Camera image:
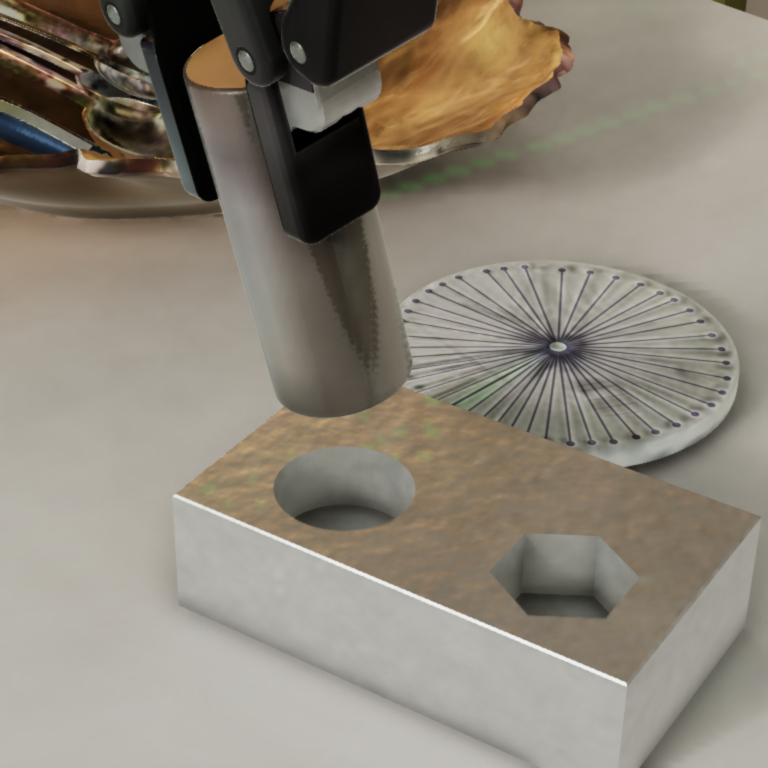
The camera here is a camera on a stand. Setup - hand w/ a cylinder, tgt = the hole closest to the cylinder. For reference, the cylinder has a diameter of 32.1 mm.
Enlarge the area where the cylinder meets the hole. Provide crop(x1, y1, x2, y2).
crop(190, 170, 590, 570)
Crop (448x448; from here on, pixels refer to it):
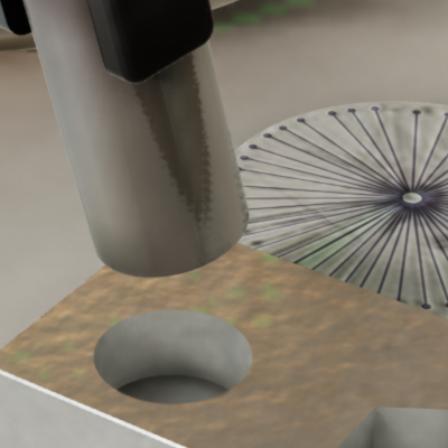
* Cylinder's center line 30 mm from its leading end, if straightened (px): (172, 101)
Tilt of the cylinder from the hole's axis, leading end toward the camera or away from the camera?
Away
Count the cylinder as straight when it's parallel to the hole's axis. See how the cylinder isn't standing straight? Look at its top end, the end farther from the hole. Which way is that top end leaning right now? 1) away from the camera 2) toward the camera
2
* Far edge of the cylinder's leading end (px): (171, 186)
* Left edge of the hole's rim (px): (93, 355)
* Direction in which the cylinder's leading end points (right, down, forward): [0.20, 0.80, 0.57]
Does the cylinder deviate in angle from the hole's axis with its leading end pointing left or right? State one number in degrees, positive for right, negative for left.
12
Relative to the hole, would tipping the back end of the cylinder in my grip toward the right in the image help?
Yes
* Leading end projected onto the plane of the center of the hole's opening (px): (171, 355)
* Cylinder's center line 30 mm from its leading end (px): (139, 106)
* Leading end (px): (171, 230)
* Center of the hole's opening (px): (172, 355)
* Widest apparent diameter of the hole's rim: 159 px
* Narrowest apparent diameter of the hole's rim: 94 px
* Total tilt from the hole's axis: 12 deg
